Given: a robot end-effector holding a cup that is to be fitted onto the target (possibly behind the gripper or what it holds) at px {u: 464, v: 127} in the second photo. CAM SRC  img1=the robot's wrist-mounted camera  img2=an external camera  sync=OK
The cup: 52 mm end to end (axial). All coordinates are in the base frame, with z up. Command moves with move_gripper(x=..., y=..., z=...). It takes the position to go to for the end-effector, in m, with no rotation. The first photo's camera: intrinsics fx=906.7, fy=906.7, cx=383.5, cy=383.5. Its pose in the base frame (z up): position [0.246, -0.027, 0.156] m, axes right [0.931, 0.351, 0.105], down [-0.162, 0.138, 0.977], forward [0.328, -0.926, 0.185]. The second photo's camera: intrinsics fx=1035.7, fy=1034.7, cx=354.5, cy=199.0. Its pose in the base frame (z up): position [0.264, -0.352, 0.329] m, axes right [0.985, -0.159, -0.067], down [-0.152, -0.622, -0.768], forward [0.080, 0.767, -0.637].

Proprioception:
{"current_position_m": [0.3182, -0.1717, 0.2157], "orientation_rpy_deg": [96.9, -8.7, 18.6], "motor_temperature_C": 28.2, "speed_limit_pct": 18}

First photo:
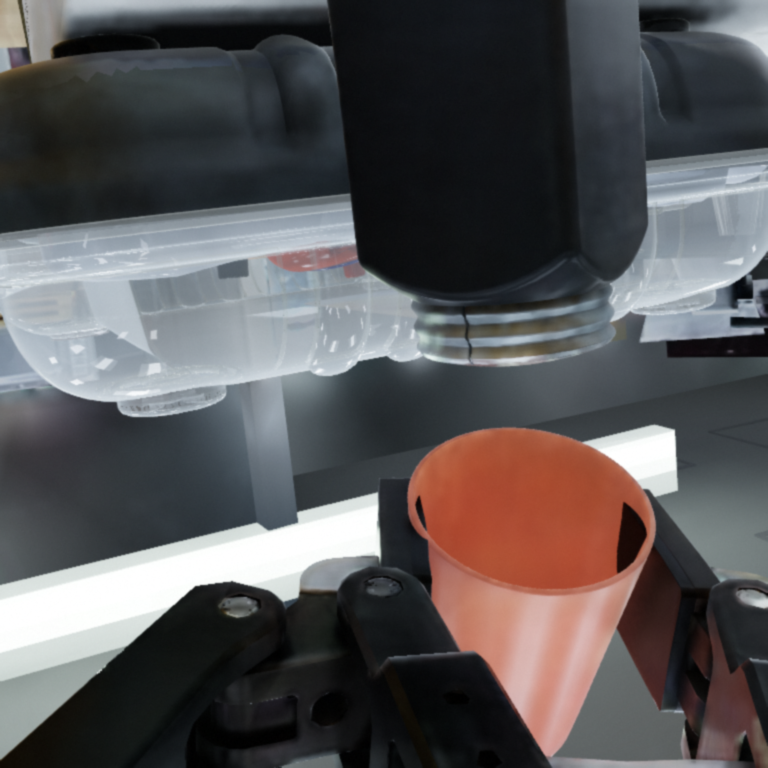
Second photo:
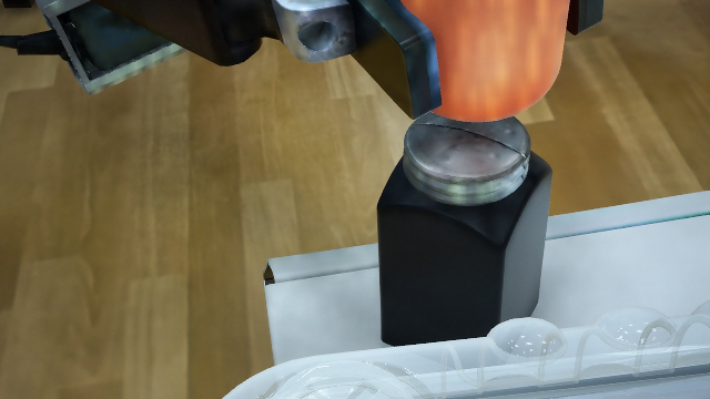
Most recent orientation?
[96.9, -8.7, 18.6]
